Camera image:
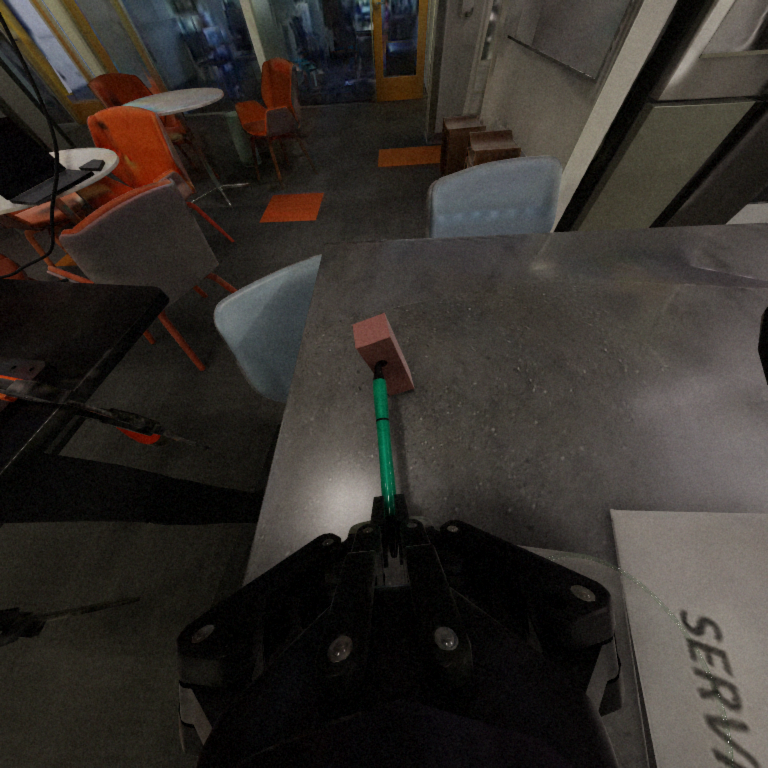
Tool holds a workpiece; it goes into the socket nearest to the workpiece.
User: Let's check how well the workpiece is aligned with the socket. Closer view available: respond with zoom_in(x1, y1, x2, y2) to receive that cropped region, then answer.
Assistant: zoom_in(320, 320, 420, 420)
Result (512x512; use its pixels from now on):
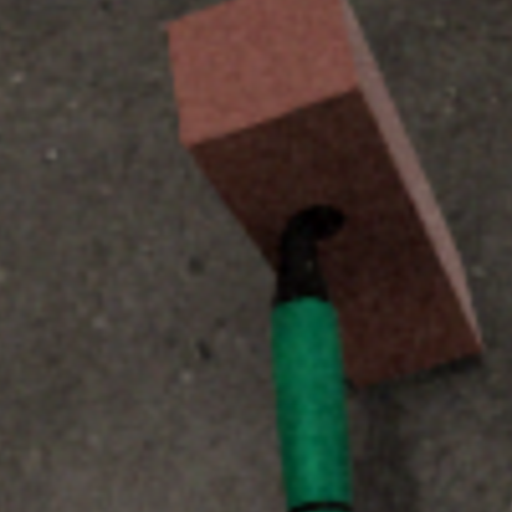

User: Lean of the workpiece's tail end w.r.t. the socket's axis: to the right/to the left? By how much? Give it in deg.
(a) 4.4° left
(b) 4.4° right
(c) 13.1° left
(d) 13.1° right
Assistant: a

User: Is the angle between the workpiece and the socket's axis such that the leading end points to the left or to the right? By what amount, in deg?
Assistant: right, 4.4°

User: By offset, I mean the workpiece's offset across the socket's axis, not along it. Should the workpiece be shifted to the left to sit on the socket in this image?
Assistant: No

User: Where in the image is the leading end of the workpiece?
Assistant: (296, 232)

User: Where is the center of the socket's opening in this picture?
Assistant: (315, 224)

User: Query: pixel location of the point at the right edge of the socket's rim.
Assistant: (345, 218)

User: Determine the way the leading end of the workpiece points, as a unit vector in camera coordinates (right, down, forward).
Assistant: [-0.08, -0.86, 0.50]

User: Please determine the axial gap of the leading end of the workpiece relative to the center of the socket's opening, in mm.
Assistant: 0.6 mm

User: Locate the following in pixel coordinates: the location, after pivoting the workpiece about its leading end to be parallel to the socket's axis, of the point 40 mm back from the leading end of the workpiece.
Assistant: (332, 433)

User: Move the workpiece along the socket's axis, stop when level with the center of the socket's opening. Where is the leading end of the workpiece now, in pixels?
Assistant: (295, 229)
